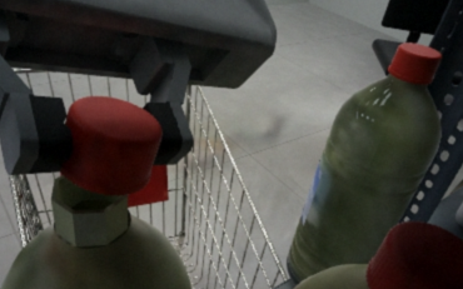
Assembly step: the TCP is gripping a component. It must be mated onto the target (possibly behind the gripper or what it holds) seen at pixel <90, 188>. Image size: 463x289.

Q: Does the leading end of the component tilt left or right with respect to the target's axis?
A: Left

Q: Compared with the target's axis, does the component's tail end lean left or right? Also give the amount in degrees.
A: Right, 15°

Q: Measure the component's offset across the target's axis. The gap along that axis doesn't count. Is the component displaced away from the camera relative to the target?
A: Yes

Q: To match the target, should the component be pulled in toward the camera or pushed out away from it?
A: Pulled in

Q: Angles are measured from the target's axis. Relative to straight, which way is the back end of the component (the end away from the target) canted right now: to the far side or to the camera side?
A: Far side

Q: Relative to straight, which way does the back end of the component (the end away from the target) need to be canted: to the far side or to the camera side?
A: Camera side
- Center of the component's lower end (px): (104, 166)
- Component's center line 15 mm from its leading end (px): (115, 127)
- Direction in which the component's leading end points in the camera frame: [-0.36, 0.80, 0.48]
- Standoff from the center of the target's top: 5.6 mm
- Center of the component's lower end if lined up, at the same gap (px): (89, 174)
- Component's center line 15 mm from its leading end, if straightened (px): (102, 127)
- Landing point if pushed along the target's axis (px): (105, 179)
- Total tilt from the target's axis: 15°
